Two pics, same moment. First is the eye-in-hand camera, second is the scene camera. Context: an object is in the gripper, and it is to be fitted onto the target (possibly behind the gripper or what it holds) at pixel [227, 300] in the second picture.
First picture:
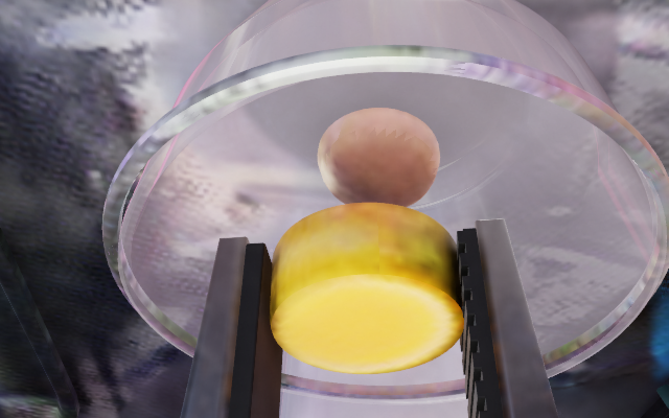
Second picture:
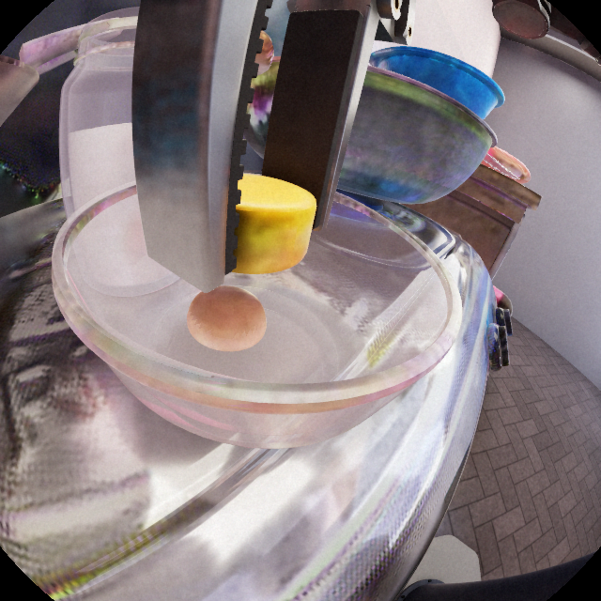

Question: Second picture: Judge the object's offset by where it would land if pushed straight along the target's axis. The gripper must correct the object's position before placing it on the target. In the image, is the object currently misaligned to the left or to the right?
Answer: To the right
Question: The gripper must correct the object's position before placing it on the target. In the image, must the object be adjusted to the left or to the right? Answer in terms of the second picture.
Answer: To the left
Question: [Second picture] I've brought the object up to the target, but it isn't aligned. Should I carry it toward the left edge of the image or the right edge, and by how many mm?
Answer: The left edge, 3.6 mm
